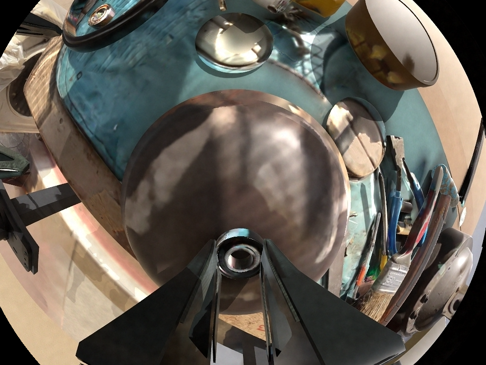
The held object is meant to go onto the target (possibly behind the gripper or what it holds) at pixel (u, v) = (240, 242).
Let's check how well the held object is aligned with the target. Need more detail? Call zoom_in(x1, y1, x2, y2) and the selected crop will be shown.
zoom_in(130, 110, 340, 320)
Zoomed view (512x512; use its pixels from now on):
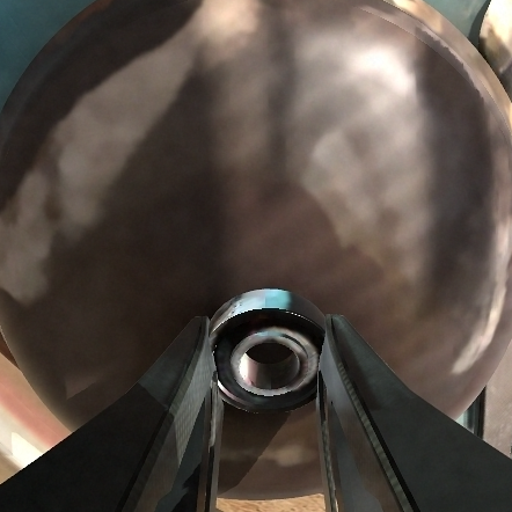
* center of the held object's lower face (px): [268, 342]
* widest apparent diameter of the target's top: 314 px
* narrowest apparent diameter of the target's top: 280 px

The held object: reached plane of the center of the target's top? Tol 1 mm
no
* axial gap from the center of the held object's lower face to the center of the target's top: 6.4 mm
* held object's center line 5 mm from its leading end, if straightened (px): [269, 354]
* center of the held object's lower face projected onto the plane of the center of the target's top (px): [267, 329]

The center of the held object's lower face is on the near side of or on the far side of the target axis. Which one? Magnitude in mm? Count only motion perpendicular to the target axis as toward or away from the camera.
far side, 1.1 mm

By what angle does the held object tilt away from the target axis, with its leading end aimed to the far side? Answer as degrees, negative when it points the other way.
-4
